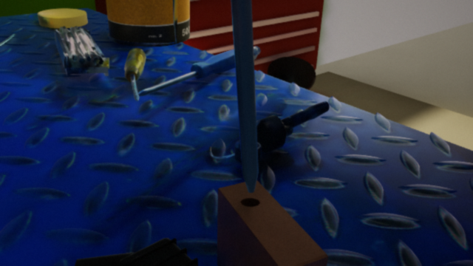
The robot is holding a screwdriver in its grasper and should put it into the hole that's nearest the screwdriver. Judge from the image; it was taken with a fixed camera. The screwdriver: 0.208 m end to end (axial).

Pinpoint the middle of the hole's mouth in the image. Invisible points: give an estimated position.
[250, 202]
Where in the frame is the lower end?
[251, 191]
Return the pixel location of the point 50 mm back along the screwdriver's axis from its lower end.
[242, 67]
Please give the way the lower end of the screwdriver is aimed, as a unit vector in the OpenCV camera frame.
[0.08, 0.86, 0.51]
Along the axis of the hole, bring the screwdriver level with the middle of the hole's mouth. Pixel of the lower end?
[250, 202]
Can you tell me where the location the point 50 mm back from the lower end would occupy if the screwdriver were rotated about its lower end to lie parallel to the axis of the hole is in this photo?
[258, 63]
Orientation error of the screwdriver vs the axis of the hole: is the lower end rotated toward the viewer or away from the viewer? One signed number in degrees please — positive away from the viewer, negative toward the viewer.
4.3
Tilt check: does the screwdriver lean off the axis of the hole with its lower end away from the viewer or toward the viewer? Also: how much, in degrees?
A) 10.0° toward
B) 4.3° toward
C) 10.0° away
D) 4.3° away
D
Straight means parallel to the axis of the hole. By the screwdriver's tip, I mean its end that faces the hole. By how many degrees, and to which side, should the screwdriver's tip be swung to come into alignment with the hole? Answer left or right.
5.8 degrees, left
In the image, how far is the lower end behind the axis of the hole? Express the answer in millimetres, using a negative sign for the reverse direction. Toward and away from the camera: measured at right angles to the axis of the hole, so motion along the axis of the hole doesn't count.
0.0
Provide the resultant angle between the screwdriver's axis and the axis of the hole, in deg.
7.2°
